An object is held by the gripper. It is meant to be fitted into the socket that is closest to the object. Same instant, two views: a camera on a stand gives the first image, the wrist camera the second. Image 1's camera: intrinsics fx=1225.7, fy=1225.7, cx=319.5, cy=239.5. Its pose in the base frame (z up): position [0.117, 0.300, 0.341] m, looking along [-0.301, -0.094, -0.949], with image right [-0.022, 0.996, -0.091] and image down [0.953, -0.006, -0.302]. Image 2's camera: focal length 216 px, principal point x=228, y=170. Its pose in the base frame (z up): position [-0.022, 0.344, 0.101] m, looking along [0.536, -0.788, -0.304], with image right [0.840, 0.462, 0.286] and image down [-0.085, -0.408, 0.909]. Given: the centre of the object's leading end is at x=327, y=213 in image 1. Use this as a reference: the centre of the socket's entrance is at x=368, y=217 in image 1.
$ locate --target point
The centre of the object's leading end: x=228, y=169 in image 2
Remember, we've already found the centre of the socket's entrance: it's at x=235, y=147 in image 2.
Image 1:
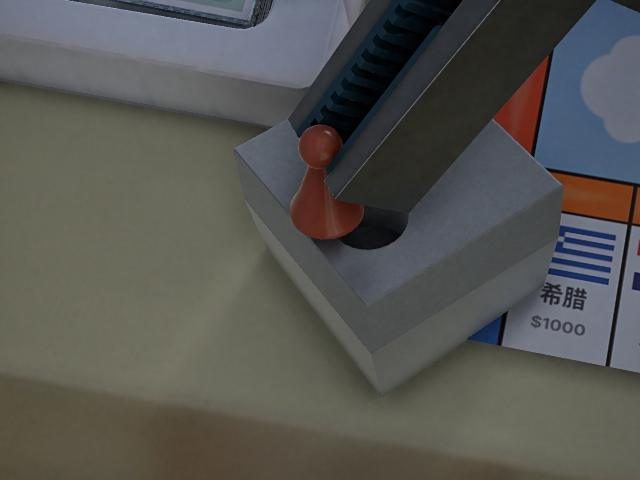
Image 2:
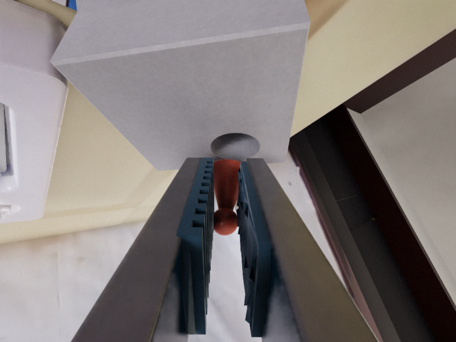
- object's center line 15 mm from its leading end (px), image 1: x=322, y=167
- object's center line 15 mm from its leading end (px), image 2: x=226, y=204
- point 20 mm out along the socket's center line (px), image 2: x=235, y=198
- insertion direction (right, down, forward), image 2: [0.00, -0.89, 0.45]
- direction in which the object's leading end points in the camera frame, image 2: [0.07, -0.87, 0.49]
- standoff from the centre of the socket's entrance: 4.5 mm
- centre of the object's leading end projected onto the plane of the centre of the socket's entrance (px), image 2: x=229, y=159
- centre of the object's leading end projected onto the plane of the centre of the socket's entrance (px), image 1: x=329, y=225

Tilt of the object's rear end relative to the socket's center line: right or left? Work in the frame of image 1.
right

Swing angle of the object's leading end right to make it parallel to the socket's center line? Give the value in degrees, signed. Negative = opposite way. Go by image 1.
+1.6

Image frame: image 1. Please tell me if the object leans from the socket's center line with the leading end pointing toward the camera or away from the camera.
toward

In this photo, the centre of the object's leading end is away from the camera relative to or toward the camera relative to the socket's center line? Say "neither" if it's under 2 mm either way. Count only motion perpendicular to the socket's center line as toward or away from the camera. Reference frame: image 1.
neither

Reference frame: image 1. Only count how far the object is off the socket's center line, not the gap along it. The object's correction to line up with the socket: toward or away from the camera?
Away

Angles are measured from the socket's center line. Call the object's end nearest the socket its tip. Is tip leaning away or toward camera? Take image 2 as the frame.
away

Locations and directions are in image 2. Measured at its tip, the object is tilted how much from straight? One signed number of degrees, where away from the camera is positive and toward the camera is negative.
+3.2°
